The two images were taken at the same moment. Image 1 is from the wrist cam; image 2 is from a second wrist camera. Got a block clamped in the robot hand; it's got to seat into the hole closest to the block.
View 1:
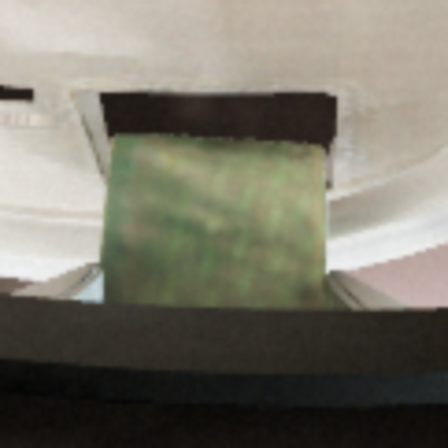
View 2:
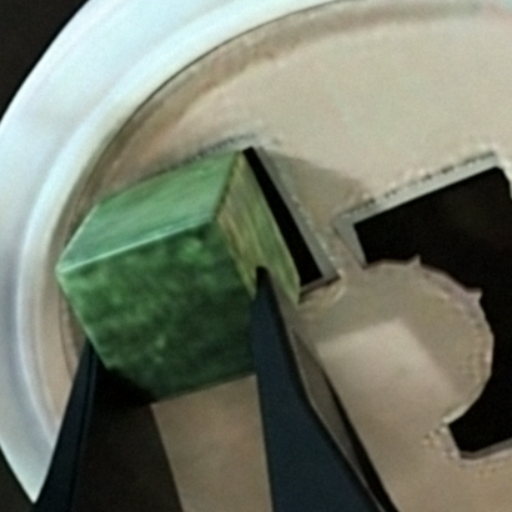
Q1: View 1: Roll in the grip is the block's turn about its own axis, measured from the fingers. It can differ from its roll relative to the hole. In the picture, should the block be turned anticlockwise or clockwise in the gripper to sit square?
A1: anticlockwise
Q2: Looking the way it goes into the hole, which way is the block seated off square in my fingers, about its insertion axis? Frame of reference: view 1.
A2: Clockwise
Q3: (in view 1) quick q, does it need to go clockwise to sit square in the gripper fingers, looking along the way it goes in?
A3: no
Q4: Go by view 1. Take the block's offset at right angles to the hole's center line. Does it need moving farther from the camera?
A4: No.
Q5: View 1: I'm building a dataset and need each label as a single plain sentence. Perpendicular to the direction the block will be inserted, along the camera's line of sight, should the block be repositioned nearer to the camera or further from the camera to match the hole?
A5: It should be repositioned nearer to the camera.
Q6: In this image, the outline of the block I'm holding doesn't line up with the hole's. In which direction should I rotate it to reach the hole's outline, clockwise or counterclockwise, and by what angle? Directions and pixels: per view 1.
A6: Counterclockwise, 7°.
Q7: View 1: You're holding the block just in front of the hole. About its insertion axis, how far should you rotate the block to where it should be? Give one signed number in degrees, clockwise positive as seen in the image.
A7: -7°
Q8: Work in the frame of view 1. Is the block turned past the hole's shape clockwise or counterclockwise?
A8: clockwise
